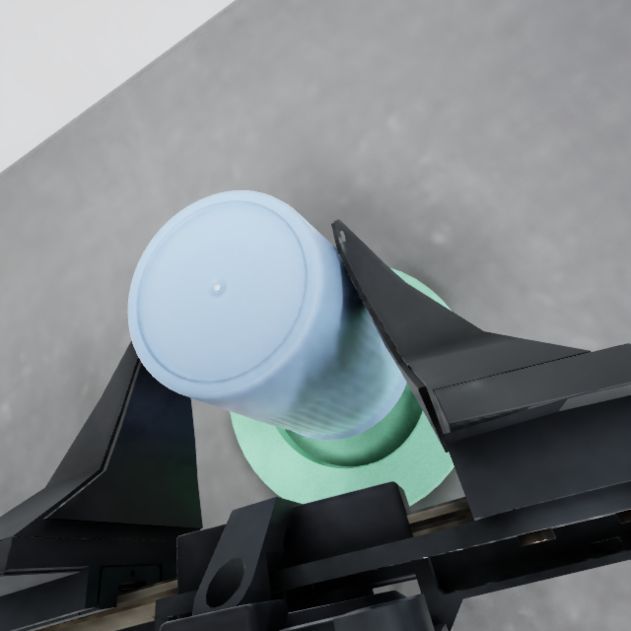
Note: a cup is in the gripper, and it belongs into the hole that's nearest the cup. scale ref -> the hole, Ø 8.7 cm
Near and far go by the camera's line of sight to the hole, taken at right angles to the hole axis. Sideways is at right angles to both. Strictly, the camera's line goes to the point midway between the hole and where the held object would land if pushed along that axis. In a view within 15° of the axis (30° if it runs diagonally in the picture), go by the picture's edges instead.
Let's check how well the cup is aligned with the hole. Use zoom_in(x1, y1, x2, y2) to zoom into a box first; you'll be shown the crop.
zoom_in(170, 210, 520, 560)
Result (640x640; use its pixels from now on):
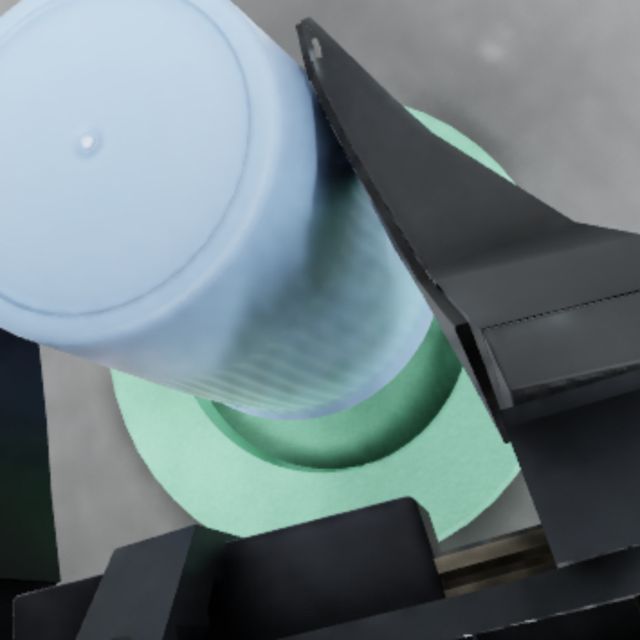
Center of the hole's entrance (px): (313, 311)
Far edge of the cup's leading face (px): (171, 201)
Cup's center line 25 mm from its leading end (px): (261, 246)
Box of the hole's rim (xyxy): [176, 166, 470, 471]
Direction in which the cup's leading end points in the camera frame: [0.30, 0.26, 0.92]
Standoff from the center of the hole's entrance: 11.0 mm
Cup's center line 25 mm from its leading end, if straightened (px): (261, 245)
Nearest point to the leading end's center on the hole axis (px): (303, 306)
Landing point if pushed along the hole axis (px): (298, 269)

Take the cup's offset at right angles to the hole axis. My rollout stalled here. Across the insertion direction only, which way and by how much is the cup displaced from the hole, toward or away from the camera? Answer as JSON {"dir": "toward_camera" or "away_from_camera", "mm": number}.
{"dir": "away_from_camera", "mm": 9.8}

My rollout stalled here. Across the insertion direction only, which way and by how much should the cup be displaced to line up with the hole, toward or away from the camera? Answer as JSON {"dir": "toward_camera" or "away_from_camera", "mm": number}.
{"dir": "toward_camera", "mm": 9.8}
